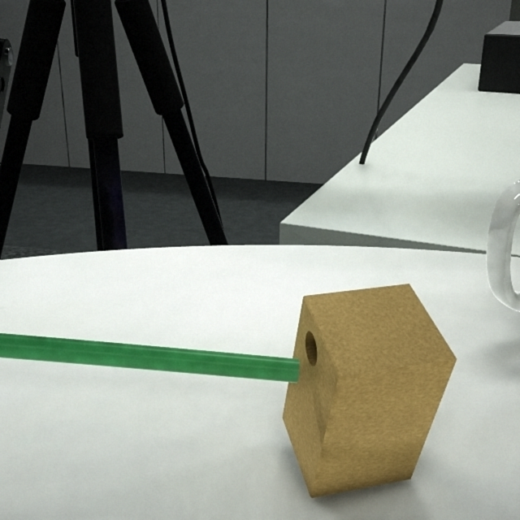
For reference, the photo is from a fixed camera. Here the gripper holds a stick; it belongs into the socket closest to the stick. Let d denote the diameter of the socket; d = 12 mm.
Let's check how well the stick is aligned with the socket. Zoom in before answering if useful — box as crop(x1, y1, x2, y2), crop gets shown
crop(220, 310, 350, 440)
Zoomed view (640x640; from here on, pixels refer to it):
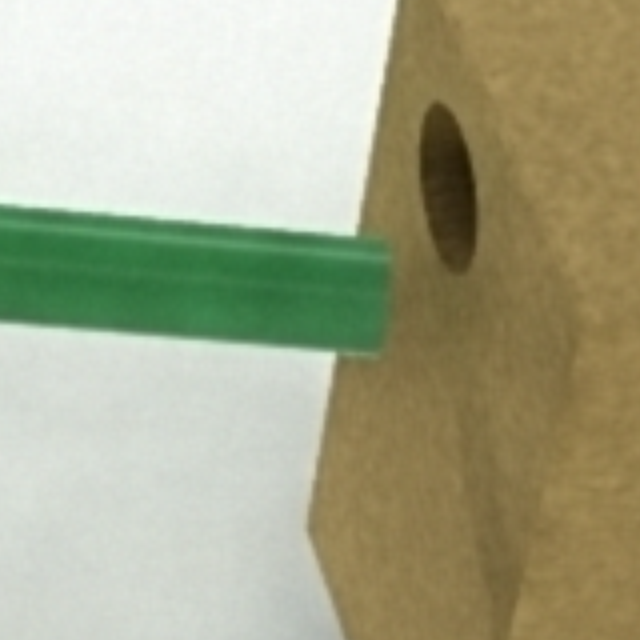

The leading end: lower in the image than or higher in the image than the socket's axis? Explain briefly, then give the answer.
Leading end at (382, 297), socket at (447, 188)
Gap along the axis ≈ 4.6 mm
Pushed straight in, it lands at (446, 288)
Its miss has a component of 98.5 px down in the image
Scale that way ≈ 14.8 px/mm
Offset = 98.5 / 14.8 = 6.7 mm
Final answer: Lower

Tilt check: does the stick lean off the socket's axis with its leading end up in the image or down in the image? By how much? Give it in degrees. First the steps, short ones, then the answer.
Leading end at (382, 297)
20 mm back along its center line: (90, 273)
If it were straight, that would be at (98, 338)
The difference has a component of 64.8 px up in the image
At about 15.0 px/mm, that's 64.8 / 15.0 = 4.3 mm
Its back end leans asin(4.3 / 20) = 12° that way, so its leading end points down in the image
Final answer: Down, 12 deg

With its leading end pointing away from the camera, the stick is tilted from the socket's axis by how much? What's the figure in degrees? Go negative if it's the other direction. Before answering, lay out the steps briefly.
If it were straight, the stick would be seen about 73° from end-on
It's seen about 84° from end-on
Its back end leans 84 - 73 = 11° away from the camera, so its leading end points toward the camera
Final answer: -11

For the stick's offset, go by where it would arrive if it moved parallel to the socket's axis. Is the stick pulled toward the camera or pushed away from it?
pushed
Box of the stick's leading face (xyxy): [374, 238, 390, 356]
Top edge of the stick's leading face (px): (386, 238)
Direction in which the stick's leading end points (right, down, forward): [1.00, 0.09, 0.05]
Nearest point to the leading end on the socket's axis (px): (383, 197)
